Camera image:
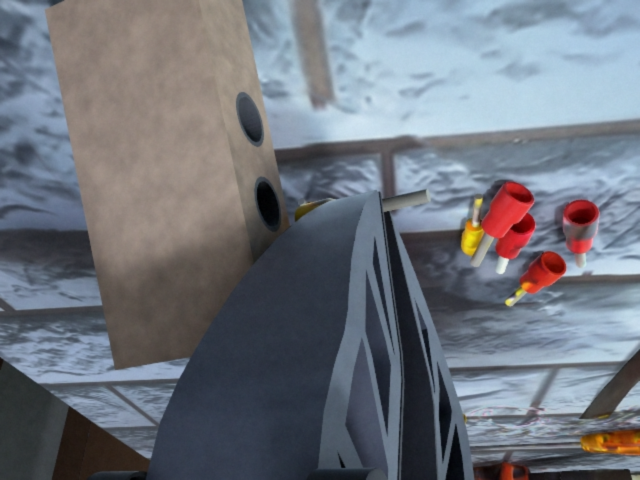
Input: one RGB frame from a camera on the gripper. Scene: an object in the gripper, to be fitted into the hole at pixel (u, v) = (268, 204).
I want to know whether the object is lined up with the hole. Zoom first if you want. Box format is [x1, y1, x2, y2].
[250, 110, 480, 340]
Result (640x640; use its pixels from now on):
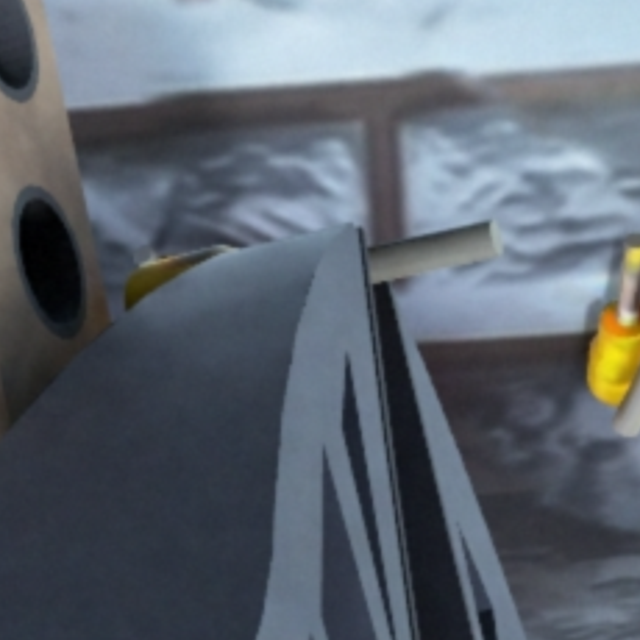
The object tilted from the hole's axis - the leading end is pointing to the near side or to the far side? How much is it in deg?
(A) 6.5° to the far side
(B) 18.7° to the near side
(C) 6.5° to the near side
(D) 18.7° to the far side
A
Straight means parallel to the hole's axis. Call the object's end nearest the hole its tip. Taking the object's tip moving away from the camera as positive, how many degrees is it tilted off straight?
6.5°
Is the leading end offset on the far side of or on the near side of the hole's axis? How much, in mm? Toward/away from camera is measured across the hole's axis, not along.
Far side, 9 mm
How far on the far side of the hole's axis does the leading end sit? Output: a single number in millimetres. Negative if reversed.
9
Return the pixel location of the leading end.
(150, 317)
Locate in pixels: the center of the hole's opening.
(51, 262)
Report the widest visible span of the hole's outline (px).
133 px
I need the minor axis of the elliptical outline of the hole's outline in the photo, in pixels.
54 px
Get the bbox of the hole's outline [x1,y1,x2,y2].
[18, 197, 81, 326]
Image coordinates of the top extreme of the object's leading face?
(137, 266)
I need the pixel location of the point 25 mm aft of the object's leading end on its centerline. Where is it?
(461, 241)
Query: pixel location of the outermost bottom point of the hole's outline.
(67, 326)
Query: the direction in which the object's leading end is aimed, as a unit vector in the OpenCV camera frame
[-0.87, 0.20, 0.45]
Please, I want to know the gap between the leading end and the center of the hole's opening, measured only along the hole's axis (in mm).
3 mm
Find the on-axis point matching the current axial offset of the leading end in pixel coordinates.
(86, 252)
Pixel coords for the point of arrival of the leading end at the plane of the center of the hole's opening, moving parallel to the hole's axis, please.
(117, 325)
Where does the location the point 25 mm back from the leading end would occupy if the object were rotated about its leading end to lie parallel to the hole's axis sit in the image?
(470, 238)
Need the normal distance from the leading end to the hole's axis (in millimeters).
11 mm
